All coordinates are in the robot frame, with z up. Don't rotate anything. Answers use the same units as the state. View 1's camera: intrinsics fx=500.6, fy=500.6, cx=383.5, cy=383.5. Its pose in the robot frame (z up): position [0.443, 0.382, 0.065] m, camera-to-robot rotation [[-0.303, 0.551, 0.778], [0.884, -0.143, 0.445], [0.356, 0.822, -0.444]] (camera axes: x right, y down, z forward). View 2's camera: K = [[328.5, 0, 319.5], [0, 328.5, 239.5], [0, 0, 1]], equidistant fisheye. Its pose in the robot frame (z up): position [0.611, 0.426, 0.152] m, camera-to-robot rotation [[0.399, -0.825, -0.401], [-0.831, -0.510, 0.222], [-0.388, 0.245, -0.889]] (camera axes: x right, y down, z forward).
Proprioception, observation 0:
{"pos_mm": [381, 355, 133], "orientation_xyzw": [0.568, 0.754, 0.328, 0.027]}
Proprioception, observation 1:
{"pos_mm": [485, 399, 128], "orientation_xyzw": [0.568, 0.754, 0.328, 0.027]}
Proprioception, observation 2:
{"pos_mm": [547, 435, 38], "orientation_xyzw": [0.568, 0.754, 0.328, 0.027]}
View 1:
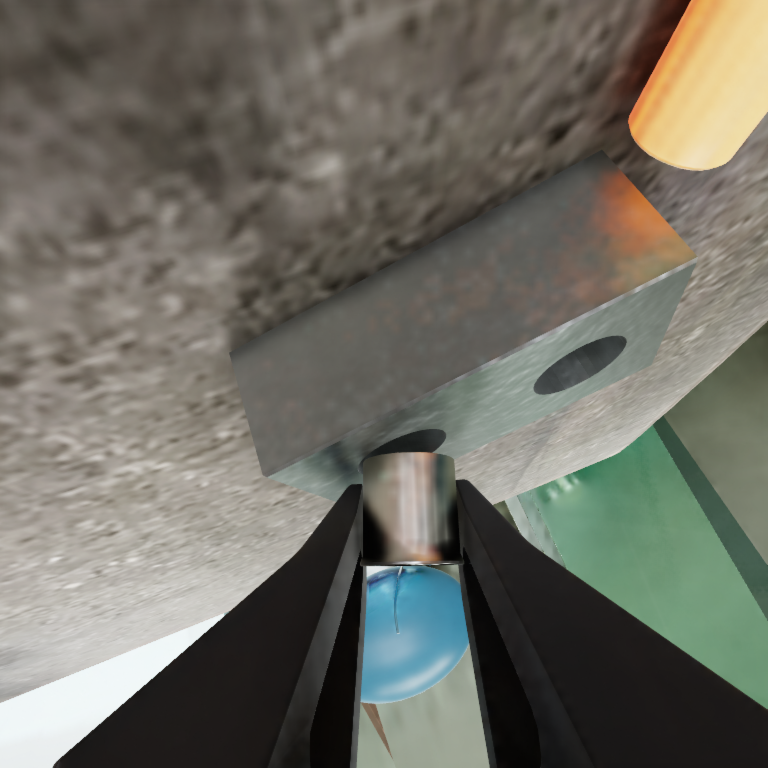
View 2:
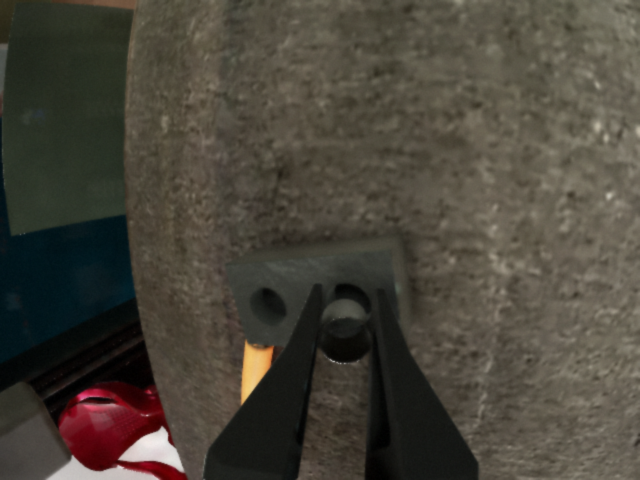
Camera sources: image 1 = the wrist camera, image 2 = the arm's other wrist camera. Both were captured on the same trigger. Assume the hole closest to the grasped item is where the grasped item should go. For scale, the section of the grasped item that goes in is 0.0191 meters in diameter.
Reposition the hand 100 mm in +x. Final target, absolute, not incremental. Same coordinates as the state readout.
[647, 435, 38]

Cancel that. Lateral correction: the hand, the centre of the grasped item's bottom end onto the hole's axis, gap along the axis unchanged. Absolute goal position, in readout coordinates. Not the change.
[551, 437, 38]

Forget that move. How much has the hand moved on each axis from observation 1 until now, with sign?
[62, 36, -90]
